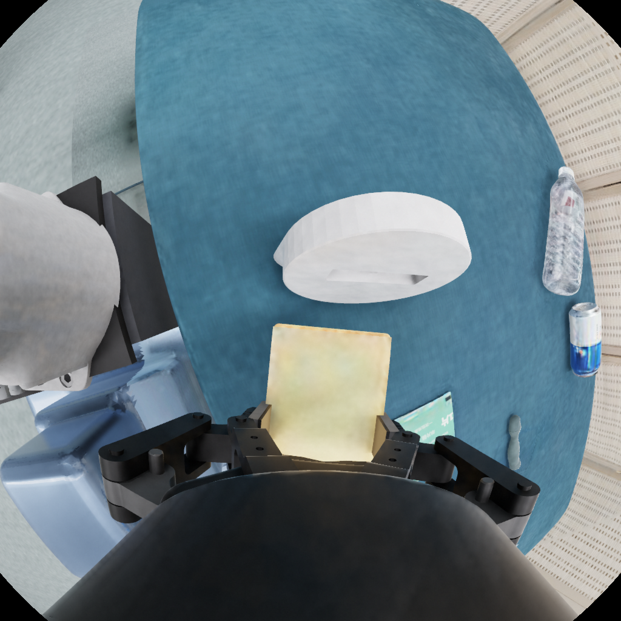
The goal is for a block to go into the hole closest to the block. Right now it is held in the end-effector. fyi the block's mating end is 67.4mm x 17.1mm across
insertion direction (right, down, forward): [-0.05, -0.97, 0.25]
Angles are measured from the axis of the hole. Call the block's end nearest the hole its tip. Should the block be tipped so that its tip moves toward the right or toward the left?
Its tip should move toward the left.
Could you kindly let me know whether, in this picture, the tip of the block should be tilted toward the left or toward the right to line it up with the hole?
The tip should be tilted toward the left.
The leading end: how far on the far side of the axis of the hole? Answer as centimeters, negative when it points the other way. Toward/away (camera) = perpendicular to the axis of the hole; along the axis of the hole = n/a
-1.18
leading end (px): [332, 328]
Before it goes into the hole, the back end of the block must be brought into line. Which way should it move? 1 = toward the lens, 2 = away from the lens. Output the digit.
1
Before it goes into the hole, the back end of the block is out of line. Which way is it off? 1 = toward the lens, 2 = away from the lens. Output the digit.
2
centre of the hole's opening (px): [378, 277]
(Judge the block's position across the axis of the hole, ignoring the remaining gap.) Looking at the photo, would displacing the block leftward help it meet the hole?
No
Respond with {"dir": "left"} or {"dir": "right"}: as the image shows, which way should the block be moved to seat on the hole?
{"dir": "right"}
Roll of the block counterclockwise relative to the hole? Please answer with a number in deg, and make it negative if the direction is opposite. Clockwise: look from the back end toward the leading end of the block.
16
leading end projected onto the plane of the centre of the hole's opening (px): [329, 276]
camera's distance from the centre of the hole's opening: 18.5 cm
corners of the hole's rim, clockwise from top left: [332, 269], [428, 275], [414, 284], [324, 280]
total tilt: 11 degrees
